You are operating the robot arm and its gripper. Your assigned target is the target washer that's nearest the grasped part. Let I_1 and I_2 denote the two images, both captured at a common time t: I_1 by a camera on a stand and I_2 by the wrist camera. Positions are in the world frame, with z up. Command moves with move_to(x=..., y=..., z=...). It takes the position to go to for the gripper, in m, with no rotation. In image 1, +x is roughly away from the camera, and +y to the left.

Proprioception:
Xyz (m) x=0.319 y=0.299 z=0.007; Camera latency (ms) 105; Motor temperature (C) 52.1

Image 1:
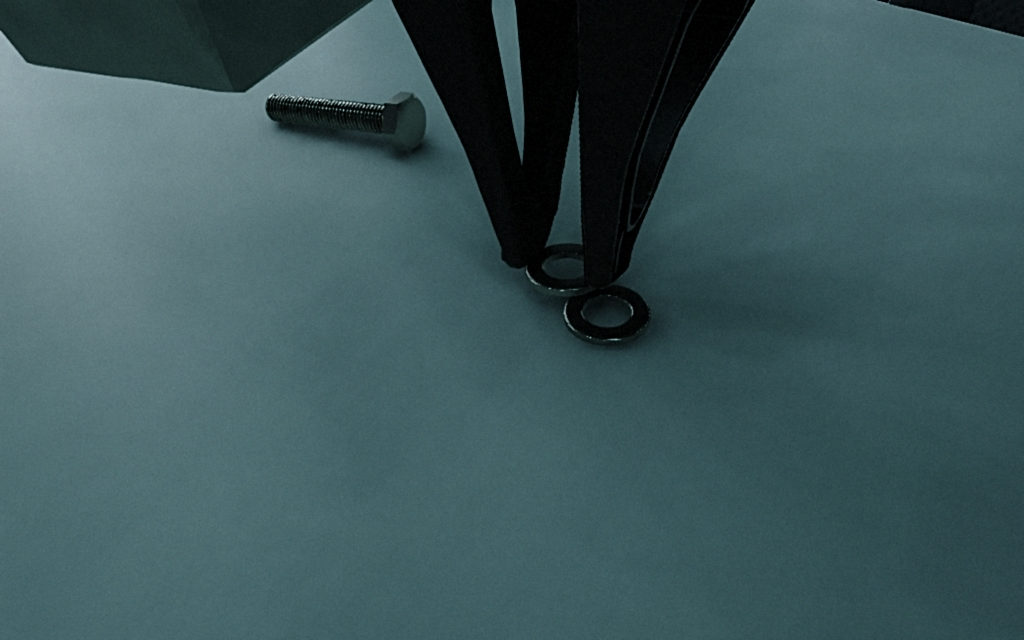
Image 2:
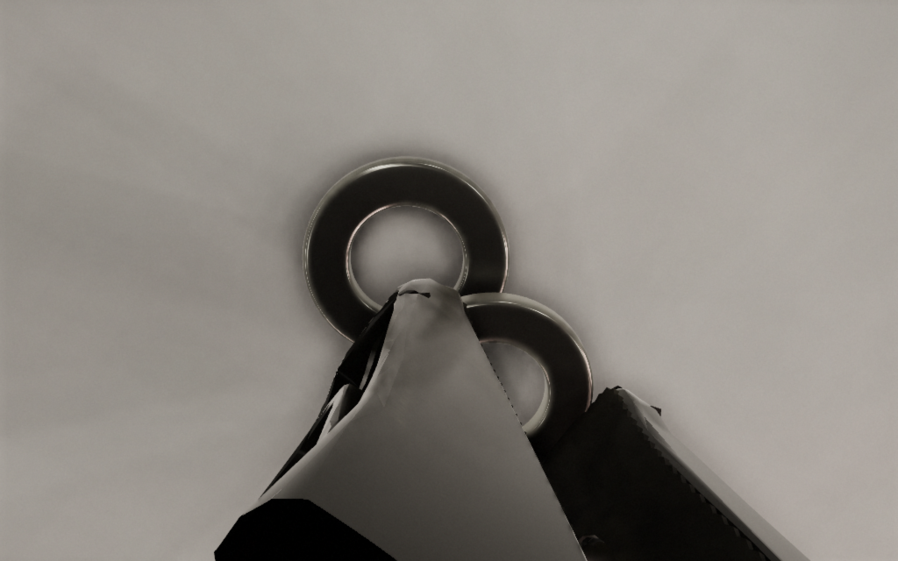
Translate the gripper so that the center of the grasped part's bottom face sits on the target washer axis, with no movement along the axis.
move_to(x=0.309, y=0.290, z=0.007)

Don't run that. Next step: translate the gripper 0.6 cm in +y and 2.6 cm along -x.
move_to(x=0.293, y=0.305, z=0.007)

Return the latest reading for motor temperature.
52.1 C
